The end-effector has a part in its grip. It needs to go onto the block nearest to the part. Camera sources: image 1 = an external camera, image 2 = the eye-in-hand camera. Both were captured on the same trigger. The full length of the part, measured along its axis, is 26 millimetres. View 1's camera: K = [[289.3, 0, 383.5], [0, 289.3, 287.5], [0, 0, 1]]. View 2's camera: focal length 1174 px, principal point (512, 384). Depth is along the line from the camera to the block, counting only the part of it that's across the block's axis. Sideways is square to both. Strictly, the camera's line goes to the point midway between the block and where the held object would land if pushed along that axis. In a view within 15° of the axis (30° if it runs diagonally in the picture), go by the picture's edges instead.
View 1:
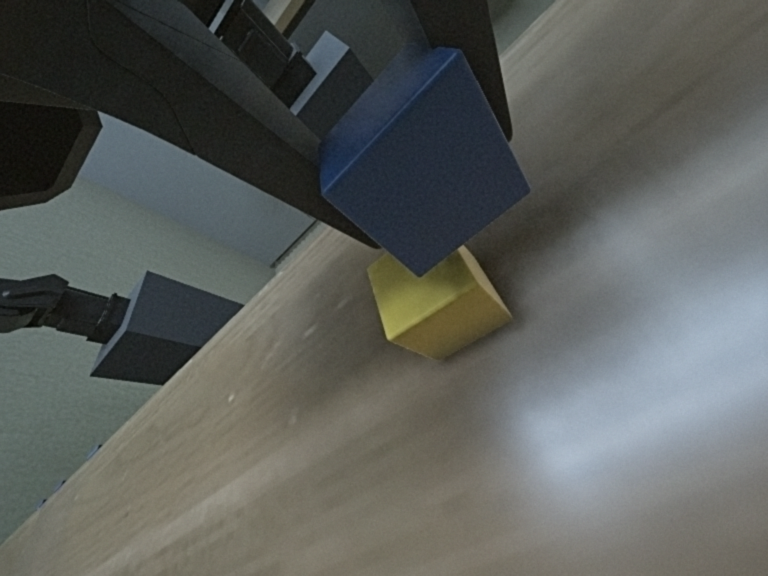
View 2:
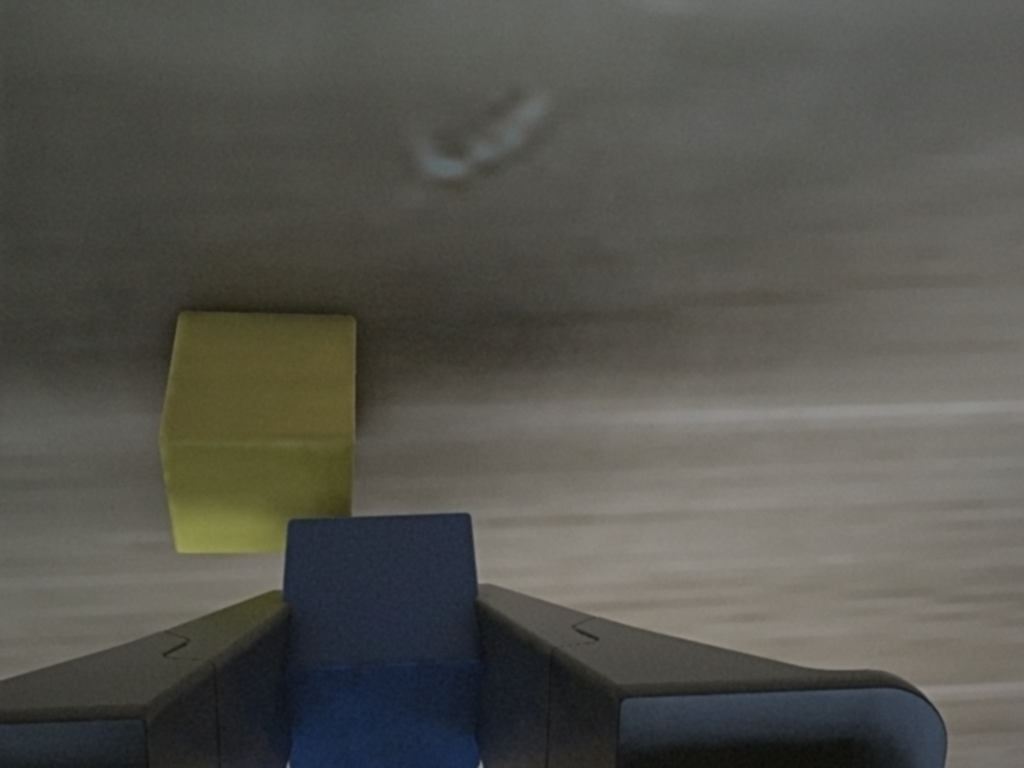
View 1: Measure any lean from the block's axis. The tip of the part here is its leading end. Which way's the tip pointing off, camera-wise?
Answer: Toward the camera.
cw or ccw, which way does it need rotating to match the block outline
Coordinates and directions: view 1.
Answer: cw
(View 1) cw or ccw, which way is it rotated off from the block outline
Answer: ccw
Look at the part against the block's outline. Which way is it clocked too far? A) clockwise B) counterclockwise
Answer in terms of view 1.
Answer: B
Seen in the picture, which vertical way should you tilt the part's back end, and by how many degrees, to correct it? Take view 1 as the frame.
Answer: Down, 2°
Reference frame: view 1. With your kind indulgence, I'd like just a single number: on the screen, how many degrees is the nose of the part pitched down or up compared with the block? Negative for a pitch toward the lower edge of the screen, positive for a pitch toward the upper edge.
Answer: -2°
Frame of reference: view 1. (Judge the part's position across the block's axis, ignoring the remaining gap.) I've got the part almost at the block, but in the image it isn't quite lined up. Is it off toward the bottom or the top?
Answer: top
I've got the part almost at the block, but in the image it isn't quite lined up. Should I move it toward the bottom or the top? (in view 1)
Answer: bottom
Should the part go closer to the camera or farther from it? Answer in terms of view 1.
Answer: Farther
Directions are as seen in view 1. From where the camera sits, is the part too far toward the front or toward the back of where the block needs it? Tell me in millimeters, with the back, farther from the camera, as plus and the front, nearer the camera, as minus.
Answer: -6 mm
